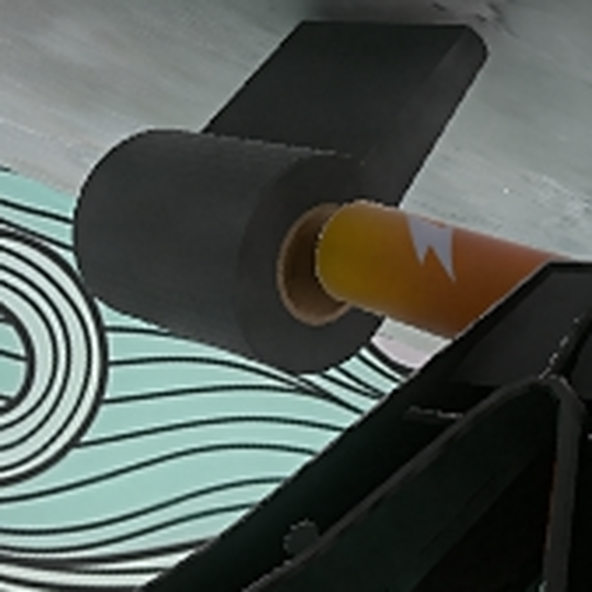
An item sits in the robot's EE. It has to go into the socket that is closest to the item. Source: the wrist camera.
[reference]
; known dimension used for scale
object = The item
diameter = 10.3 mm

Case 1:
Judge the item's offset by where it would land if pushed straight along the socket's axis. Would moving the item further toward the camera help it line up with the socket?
No
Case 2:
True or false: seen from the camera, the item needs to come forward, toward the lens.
False
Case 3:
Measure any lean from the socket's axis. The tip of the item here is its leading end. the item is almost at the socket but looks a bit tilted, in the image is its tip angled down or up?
its tip is angled up.
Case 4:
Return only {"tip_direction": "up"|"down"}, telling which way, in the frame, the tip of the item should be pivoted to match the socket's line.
{"tip_direction": "down"}
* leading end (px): [350, 249]
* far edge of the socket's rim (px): [362, 272]
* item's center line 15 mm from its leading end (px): [457, 283]
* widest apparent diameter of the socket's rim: 108 px
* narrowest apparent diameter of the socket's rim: 79 px
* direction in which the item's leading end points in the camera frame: [-0.72, -0.10, 0.69]
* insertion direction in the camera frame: [-0.71, -0.04, 0.70]
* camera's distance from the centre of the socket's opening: 13.0 cm
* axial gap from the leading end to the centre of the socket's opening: 6 mm
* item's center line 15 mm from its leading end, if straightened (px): [456, 273]
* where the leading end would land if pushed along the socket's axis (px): [311, 240]
